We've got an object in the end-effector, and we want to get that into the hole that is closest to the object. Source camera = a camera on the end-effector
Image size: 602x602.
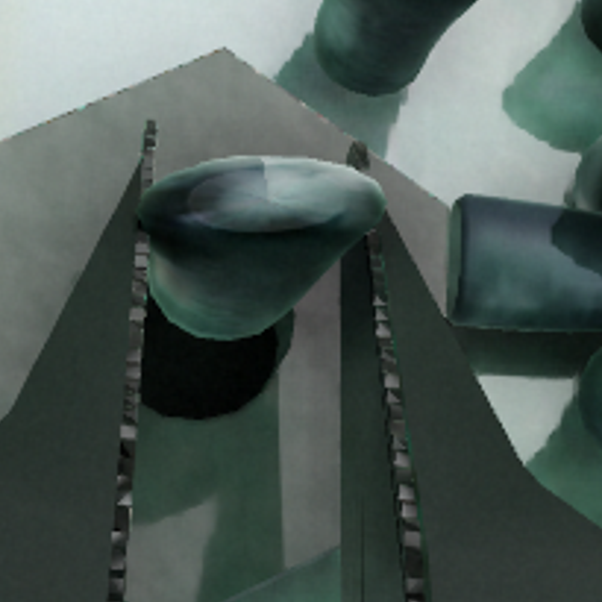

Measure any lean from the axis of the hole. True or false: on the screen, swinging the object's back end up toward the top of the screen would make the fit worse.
False
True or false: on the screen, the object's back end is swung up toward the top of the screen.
False
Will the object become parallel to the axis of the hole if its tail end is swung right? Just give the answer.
No
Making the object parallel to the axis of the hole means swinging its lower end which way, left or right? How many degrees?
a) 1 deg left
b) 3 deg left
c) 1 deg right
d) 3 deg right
d
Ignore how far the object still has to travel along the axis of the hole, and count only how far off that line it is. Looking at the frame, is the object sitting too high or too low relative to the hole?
Too high
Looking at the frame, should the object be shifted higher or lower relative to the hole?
Lower
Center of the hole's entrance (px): [195, 321]
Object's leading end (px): [223, 259]
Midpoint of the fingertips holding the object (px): [249, 143]
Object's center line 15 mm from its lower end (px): [247, 227]
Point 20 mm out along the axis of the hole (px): [207, 277]
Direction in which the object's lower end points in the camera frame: [-0.10, 0.33, 0.94]
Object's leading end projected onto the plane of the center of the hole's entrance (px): [221, 266]
